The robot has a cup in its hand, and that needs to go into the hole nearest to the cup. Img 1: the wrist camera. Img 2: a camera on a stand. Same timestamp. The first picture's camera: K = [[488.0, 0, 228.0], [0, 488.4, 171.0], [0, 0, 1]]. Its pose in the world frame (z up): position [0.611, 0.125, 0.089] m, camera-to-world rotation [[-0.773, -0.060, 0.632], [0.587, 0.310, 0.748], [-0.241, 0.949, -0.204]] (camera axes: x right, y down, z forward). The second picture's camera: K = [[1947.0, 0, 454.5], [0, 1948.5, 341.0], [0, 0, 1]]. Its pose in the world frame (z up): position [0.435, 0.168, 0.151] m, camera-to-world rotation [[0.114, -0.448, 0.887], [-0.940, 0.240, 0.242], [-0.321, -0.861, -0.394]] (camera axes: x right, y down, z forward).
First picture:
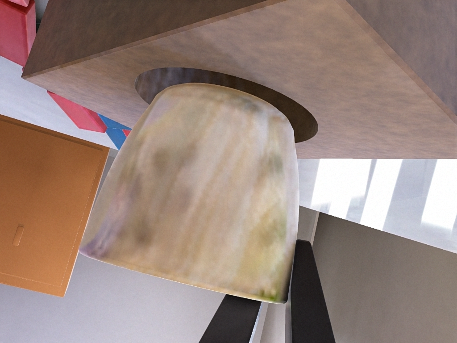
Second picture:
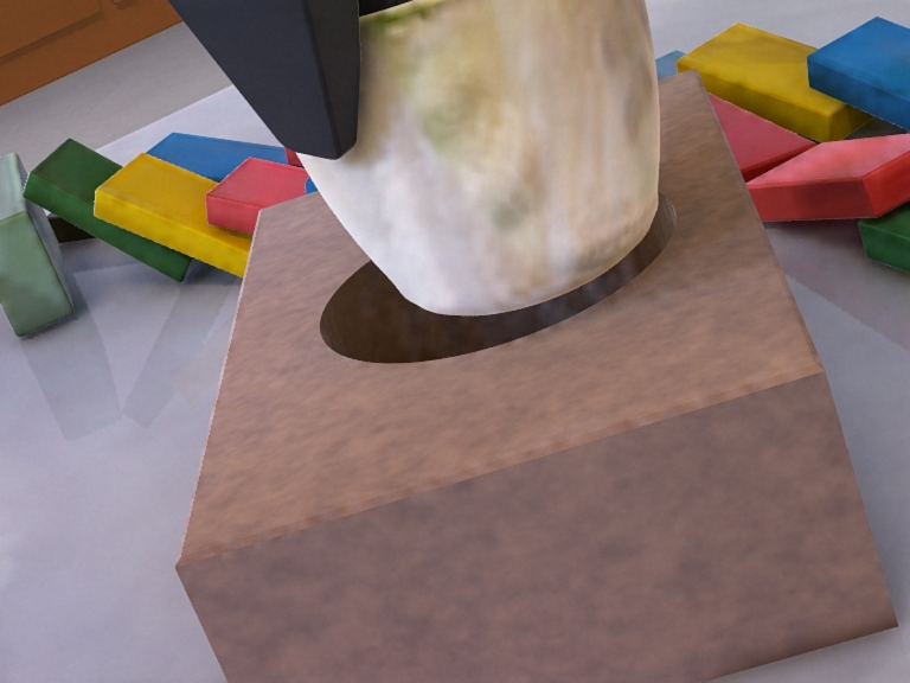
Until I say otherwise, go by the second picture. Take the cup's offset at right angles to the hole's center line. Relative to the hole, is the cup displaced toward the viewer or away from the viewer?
Toward the viewer

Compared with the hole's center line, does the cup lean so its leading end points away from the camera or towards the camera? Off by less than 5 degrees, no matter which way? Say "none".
none

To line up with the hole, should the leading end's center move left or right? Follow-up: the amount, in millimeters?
6.0 mm left

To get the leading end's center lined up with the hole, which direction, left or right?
left

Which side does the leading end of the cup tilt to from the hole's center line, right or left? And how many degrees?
1 degree right
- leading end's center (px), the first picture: (227, 106)
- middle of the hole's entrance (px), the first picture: (225, 111)
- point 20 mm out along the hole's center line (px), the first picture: (209, 172)
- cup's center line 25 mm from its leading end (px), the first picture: (206, 188)
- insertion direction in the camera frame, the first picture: [0.24, -0.95, 0.20]
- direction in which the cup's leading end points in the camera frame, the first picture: [0.24, -0.95, 0.19]
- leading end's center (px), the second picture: (535, 262)
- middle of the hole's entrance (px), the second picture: (495, 266)
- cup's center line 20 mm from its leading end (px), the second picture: (492, 143)
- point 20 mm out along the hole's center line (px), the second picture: (454, 151)
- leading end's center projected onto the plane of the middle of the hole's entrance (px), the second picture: (538, 273)
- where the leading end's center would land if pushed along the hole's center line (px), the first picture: (228, 100)
